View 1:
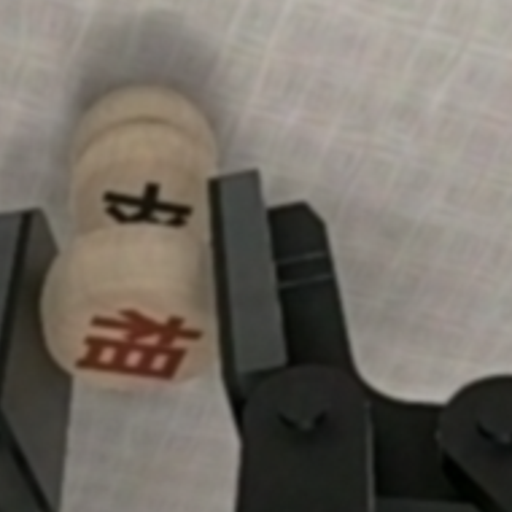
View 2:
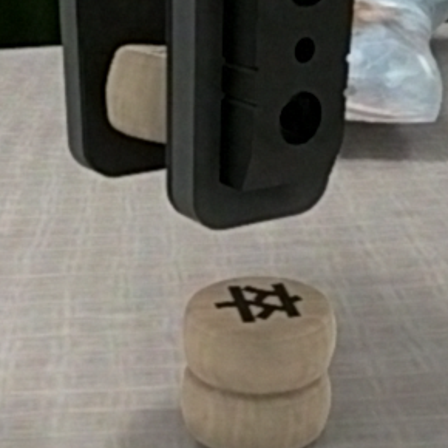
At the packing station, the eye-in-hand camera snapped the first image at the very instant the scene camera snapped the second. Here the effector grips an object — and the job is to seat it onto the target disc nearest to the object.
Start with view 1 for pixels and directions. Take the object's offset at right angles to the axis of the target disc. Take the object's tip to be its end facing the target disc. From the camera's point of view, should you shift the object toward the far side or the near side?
The far side
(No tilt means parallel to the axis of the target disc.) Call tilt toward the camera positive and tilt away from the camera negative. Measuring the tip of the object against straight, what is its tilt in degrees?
+11°
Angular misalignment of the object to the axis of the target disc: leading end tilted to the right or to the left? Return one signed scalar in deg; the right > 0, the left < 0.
-5
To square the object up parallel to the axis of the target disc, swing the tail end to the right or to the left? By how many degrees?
5 deg left
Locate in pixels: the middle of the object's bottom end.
(137, 277)
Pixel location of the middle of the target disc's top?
(144, 218)
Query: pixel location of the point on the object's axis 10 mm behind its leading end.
(139, 339)
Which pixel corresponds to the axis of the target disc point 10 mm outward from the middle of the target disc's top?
(141, 257)
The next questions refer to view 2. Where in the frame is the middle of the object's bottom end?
(189, 135)
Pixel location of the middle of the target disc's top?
(258, 301)
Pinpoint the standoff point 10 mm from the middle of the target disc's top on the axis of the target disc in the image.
(259, 241)
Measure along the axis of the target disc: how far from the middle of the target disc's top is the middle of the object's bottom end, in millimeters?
27.5 mm
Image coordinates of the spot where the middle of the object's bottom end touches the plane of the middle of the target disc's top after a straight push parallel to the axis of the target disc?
(193, 312)
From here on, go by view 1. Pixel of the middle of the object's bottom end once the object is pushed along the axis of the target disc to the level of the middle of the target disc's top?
(146, 161)
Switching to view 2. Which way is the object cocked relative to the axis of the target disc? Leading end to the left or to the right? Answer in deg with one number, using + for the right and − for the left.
-9
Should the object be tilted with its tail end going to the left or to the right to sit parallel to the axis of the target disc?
left
